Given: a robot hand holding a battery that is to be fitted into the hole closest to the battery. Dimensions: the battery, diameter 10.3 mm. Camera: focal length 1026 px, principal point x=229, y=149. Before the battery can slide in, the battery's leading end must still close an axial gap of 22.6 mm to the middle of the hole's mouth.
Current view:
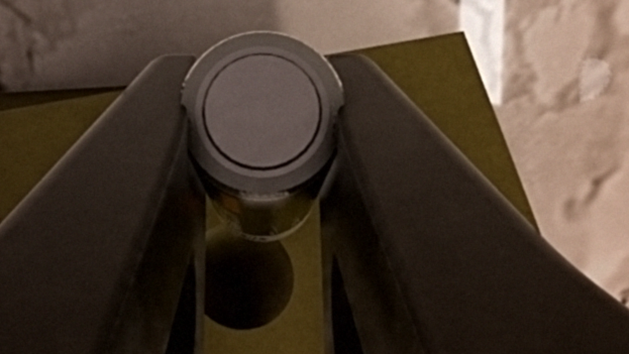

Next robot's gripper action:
Swing the battery's rear end 15° right and 12° toward the top of the picture, pivoting on its leading end. Shift the battery 3.1 mm right and 3.0 mm toward the bottom of the picture. Then guide it straight in.
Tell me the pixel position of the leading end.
x=262, y=191
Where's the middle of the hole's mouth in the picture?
x=241, y=274
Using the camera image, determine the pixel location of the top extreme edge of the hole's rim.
x=240, y=221
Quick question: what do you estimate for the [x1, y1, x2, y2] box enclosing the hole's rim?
[186, 221, 293, 329]
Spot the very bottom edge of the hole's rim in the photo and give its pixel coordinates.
x=241, y=329
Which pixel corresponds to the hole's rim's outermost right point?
x=294, y=277
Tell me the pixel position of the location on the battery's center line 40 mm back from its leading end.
x=261, y=117
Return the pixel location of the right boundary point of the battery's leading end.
x=313, y=193
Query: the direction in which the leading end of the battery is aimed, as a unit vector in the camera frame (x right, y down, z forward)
[0.03, 0.16, 0.99]
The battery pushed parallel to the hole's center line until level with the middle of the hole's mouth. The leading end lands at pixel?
x=215, y=249
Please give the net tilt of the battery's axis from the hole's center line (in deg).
19°
